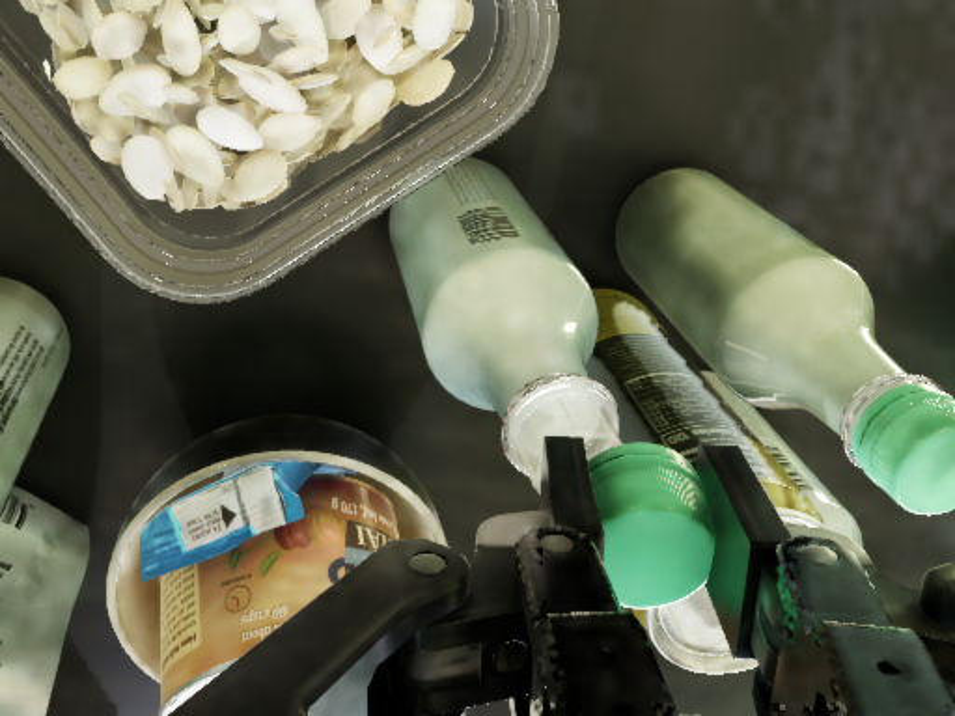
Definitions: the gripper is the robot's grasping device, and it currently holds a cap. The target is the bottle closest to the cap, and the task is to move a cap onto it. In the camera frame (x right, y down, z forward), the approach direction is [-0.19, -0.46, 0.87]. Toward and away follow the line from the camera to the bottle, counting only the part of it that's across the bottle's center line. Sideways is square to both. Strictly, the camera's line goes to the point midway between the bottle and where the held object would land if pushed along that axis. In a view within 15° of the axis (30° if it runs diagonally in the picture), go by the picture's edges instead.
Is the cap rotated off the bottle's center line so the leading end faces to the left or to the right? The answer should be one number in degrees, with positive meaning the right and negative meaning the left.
11.9
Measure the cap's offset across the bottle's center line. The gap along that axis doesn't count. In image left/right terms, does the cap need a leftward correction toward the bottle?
Yes
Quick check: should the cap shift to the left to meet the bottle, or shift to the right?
It should shift to the left.
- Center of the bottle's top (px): [582, 472]
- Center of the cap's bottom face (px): [634, 494]
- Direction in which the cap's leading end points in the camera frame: [0.02, -0.50, 0.86]
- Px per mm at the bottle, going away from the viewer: 3.9
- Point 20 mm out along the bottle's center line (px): [613, 534]
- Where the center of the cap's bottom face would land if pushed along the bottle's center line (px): [615, 460]
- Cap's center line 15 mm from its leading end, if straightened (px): [663, 544]
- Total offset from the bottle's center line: 7.1 mm
